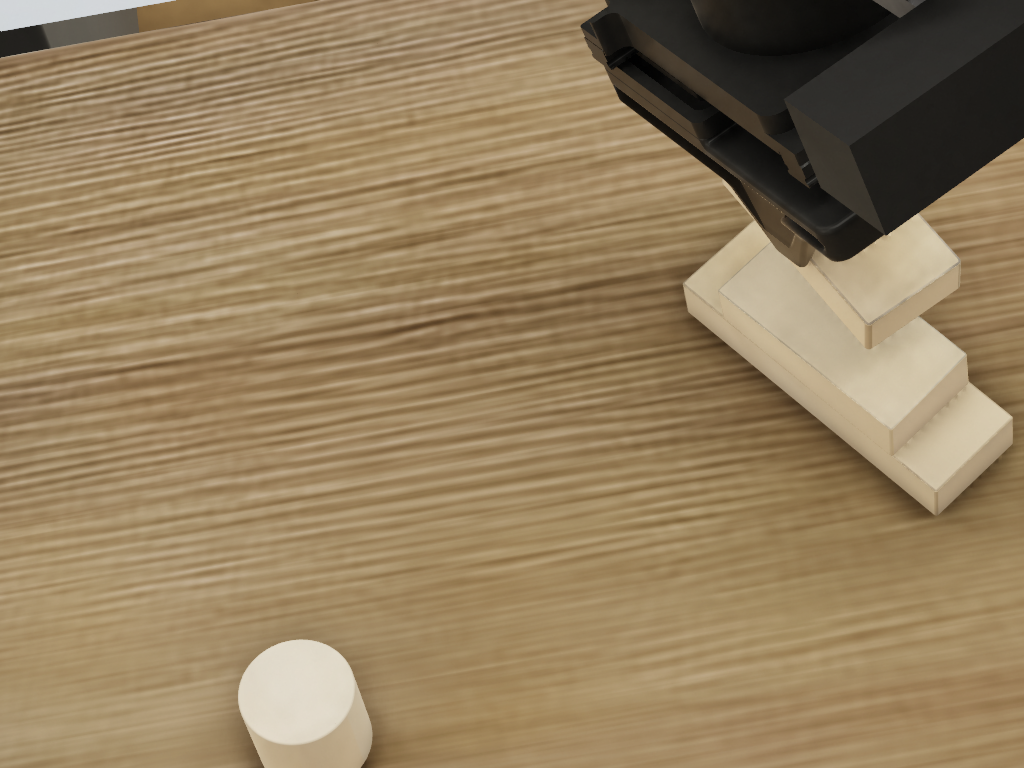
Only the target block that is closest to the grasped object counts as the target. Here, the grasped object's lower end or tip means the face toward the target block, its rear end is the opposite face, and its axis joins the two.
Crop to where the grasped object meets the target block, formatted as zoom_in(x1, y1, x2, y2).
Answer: zoom_in(544, 90, 1024, 570)
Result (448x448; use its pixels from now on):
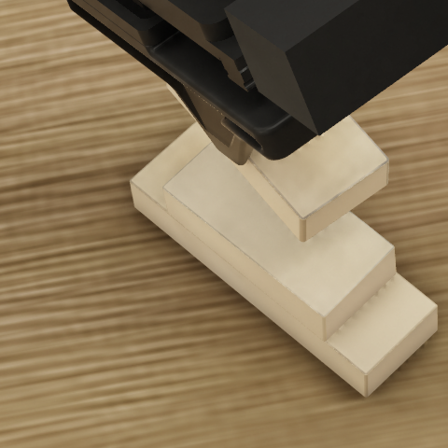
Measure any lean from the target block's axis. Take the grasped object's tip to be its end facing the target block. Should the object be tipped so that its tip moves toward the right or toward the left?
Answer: Its tip should move toward the right.
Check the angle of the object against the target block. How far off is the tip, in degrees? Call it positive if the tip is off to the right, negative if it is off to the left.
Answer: -2.2°
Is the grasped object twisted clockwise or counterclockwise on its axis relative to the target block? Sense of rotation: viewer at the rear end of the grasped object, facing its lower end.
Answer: Clockwise
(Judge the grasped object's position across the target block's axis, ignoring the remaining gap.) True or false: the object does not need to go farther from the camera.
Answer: True
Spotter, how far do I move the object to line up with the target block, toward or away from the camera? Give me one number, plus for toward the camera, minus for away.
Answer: +11.5 mm
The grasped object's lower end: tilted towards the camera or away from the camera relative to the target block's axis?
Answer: Away
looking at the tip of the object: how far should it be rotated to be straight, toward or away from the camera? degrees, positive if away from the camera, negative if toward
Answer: -4.0°
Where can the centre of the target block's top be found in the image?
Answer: (278, 216)
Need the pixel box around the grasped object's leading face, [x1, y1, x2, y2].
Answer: [165, 27, 390, 244]
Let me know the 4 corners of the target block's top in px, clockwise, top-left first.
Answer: (159, 187), (234, 118), (398, 246), (323, 318)
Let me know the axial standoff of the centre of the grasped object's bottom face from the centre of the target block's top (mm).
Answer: 25.1 mm
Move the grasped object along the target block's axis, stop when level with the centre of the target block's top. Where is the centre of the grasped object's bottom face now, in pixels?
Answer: (280, 180)
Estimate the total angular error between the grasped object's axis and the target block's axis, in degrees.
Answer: 4.6 deg
